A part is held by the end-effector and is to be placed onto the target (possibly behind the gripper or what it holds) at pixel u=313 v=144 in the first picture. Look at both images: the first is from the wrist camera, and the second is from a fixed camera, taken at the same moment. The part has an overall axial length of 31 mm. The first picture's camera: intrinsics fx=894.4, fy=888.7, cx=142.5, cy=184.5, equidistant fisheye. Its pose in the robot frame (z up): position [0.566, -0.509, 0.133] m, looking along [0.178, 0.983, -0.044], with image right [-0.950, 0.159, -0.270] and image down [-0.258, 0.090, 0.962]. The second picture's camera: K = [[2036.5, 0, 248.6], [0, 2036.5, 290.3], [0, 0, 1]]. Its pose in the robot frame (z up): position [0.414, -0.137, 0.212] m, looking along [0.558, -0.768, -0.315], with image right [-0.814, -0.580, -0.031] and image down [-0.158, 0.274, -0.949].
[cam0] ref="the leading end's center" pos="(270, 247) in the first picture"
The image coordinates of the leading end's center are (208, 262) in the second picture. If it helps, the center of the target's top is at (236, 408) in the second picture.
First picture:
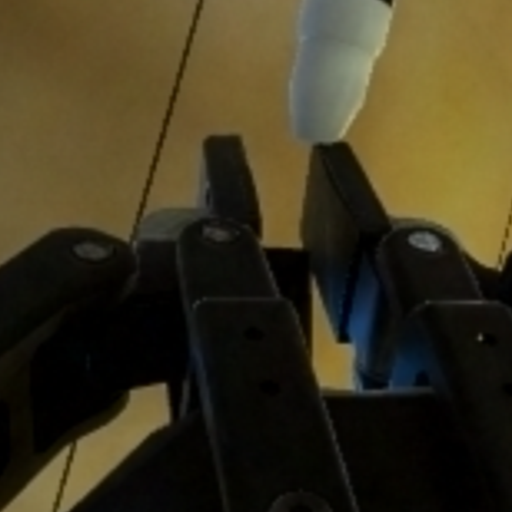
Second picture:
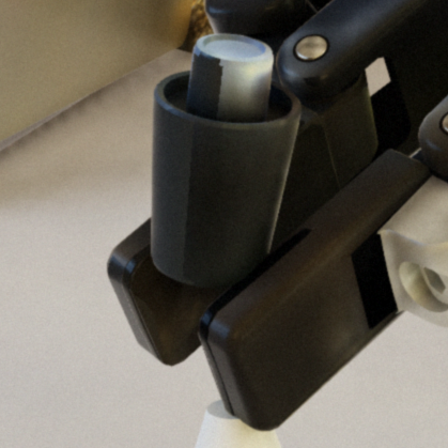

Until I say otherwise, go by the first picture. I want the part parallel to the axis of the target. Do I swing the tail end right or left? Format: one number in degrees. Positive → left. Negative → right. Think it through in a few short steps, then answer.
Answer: Leading end at (270, 247)
10 mm back along its center line: (267, 300)
If it were straight, that would be at (255, 298)
The difference has a component of 11.1 px right
At about 5.34 px/mm, that's 11.1 / 5.34 = 2.1 mm
Its tail end leans asin(2.1 / 10) = 12° that way, so its leading end points left
Final answer: 12
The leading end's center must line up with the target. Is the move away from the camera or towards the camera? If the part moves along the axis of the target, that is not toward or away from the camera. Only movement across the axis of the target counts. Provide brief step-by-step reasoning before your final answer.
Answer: The first picture: leading end at (270, 247), target at (313, 144)
The second picture: leading end at (208, 262), target at (236, 408)
Let g be the gap along the axis, d the offset away from the first picture's camera, and s the offset to the right in the first picture
s ≈ -2.7 mm
In the first picture it looks 20.7 mm out along the axis: 0.99 g + 0.14 d = 20.7
In the second picture it looks -3.1 mm across the axis (right is positive): -0.61 d + 0.79 s = -3.1
Solving: g = 20.7 mm, d = 1.6 mm
Final answer: towards
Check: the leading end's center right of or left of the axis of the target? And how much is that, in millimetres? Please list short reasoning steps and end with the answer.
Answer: Leading end at (270, 247), target at (313, 144)
Gap along the axis ≈ 20.7 mm
Pushed straight on, it lands at (299, 141)
Its miss has a component of 14.4 px left
Scale that way ≈ 5.33 px/mm
Offset = 14.4 / 5.33 = 2.7 mm
Final answer: left, 2.7 mm
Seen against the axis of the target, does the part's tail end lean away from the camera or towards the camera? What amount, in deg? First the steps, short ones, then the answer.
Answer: If it were straight, the part would be seen about 89° from end-on
It's seen about 91° from end-on
Its tail end leans 91 - 89 = 2° away from the camera, so its leading end points towards the camera
Final answer: away, 2°
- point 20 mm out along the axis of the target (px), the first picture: (285, 247)
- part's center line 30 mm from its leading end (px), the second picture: (233, 50)
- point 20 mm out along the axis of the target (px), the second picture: (231, 267)
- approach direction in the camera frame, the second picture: [0.03, 0.95, 0.31]
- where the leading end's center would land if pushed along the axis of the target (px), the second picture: (213, 407)
